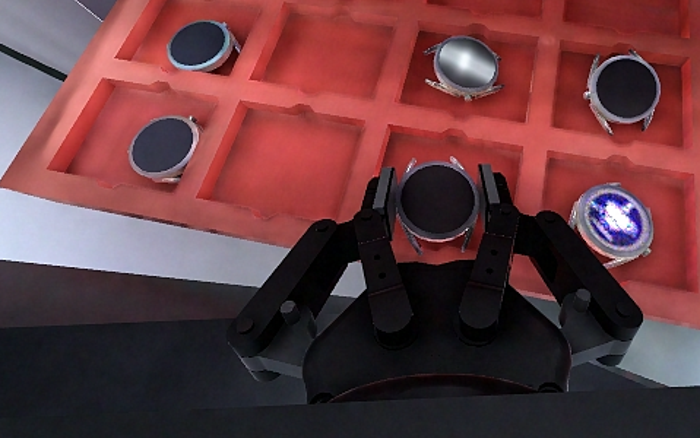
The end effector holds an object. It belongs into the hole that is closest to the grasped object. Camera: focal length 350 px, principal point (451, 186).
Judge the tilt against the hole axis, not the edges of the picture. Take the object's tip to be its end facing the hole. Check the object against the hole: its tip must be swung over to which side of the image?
Right
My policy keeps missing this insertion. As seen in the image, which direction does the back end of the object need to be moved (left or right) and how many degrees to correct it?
Left, 7 degrees
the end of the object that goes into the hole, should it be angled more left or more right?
right
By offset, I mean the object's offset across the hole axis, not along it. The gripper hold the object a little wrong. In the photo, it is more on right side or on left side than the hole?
Left side
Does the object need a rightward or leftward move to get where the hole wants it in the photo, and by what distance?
Rightward, 5.9 mm
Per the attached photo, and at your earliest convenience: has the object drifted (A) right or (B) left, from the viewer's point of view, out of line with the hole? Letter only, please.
B
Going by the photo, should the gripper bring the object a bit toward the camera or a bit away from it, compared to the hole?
A bit away from the camera, 15.7 mm.
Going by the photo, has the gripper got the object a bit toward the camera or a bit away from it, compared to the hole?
A bit toward the camera, 15.7 mm.
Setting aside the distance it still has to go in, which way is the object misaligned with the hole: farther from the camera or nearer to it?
Nearer
